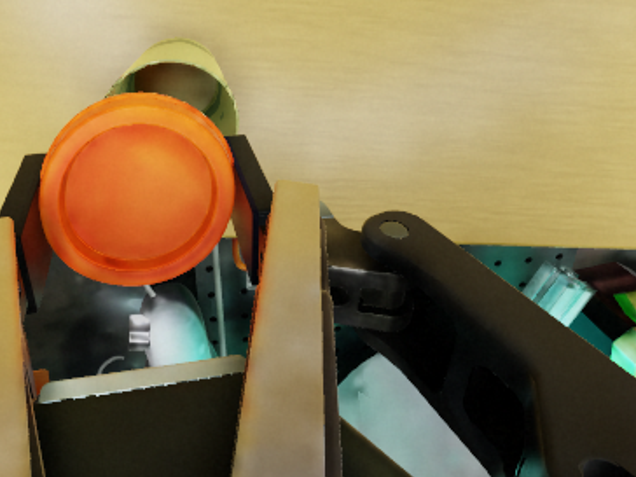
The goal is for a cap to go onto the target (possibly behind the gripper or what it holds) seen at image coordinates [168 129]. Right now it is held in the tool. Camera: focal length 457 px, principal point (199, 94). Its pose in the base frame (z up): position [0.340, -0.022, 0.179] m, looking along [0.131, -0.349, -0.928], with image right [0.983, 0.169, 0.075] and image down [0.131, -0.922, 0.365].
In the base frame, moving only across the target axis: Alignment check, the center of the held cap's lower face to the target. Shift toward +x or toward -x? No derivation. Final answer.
+x

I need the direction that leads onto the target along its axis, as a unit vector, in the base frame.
[0.00, 0.00, -1.00]

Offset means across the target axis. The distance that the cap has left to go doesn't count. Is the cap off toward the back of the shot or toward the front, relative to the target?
Toward the back

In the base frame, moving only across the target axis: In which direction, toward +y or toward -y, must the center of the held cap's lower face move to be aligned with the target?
+y

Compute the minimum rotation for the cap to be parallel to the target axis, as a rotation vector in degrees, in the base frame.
[6, -1, 0]

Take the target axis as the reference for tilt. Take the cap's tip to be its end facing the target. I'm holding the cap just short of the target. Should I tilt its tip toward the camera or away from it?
Toward the camera.

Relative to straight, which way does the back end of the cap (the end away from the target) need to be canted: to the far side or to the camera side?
Far side

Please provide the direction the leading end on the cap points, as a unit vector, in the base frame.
[-0.01, -0.11, -0.99]

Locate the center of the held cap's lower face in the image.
(138, 187)

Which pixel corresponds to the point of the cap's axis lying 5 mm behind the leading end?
(138, 196)

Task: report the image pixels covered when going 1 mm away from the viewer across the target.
2.9

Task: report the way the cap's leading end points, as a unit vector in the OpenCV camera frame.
[-0.10, -0.26, 0.96]

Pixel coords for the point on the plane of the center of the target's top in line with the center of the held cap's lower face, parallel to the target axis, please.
(142, 145)

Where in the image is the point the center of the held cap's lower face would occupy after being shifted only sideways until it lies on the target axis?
(169, 169)
